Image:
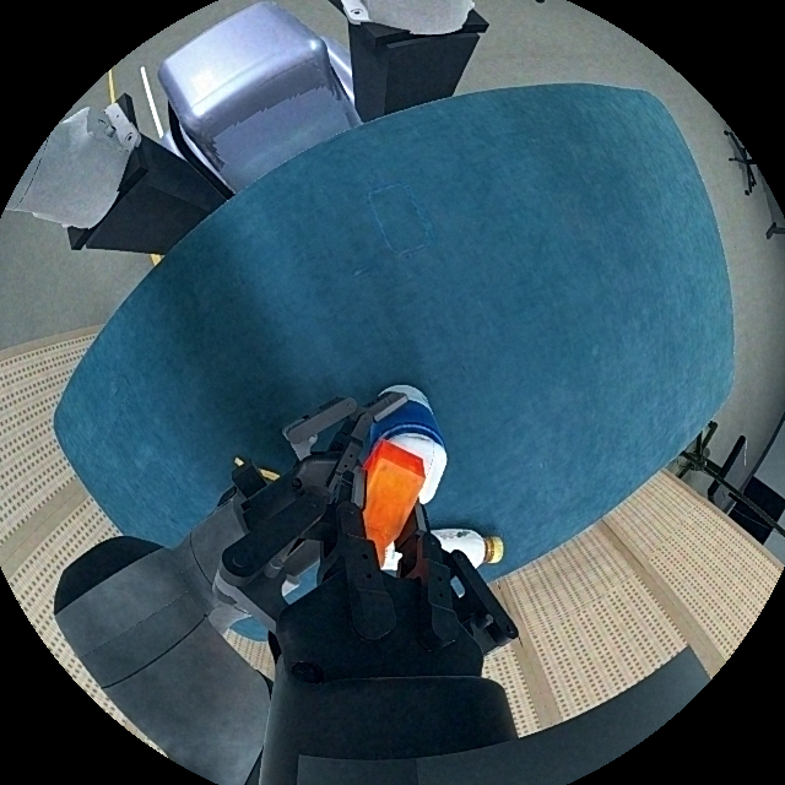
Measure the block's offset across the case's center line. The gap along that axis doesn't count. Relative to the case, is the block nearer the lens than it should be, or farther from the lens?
Nearer
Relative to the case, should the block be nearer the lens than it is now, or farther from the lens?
Farther
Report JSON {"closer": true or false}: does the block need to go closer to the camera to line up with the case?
{"closer": false}
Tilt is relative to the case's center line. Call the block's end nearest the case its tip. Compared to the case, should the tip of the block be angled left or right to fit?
Left.
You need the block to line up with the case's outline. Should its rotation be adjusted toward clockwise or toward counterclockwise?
It should be adjusted toward counterclockwise.
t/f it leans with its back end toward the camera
false
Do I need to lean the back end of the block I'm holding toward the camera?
Yes.
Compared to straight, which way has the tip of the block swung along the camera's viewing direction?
Toward the camera
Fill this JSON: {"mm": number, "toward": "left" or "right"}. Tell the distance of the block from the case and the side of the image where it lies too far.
{"mm": 23, "toward": "left"}
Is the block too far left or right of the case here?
left
